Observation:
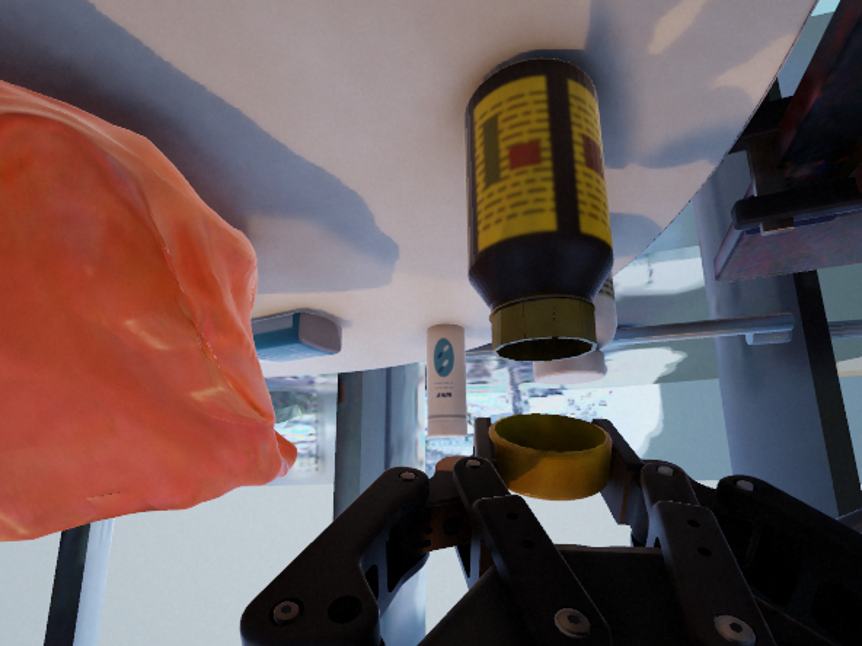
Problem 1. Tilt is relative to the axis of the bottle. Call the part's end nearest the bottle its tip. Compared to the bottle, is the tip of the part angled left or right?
Right.
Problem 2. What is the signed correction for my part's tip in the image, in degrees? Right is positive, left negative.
-7°
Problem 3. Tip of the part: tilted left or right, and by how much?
Right by 7°
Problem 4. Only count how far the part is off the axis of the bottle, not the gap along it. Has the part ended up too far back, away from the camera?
Yes
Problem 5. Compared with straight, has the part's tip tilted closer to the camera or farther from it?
Closer to the camera.
